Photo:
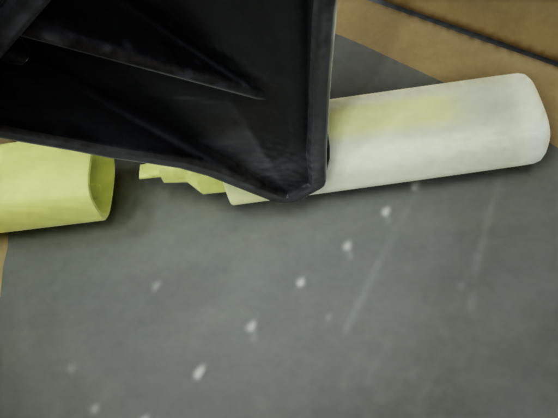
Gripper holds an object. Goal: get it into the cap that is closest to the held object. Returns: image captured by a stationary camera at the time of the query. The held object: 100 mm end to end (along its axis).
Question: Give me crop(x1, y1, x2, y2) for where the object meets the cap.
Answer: crop(40, 90, 210, 260)
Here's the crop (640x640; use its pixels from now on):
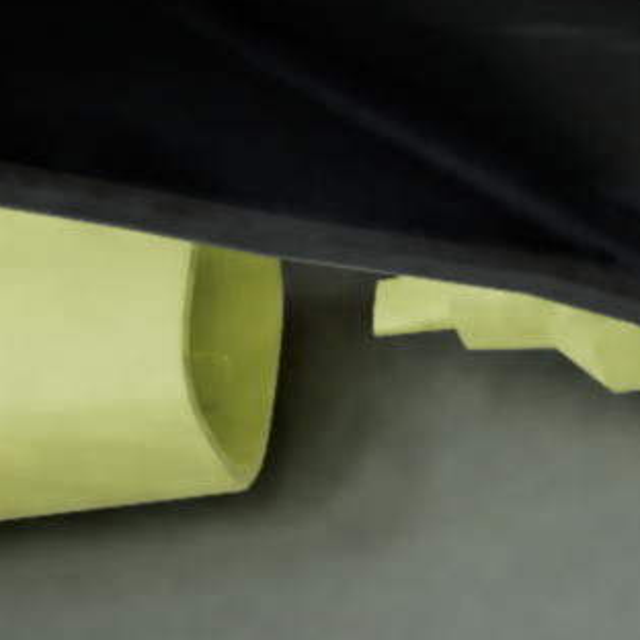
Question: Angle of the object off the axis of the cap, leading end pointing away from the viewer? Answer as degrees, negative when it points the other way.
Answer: 1
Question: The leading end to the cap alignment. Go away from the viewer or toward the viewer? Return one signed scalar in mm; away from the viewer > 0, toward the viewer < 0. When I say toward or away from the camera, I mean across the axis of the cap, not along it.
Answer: -1.6
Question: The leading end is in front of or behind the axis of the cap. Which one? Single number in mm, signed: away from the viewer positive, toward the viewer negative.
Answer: 1.6
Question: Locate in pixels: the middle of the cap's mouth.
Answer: (235, 317)
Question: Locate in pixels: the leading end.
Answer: (377, 308)
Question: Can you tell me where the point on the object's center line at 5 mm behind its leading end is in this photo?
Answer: (448, 298)
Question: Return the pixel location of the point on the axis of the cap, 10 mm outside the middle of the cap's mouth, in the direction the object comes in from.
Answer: (378, 298)
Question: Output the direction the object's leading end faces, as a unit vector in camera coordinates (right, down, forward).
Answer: [-0.99, 0.13, 0.10]
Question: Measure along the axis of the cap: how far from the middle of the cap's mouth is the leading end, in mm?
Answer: 9.4 mm
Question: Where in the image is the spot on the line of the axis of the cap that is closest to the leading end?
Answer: (369, 299)
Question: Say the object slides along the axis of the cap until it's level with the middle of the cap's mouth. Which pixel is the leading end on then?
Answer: (245, 326)
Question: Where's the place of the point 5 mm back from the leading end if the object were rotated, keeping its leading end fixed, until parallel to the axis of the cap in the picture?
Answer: (448, 298)
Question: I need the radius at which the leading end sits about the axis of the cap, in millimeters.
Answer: 1.7 mm
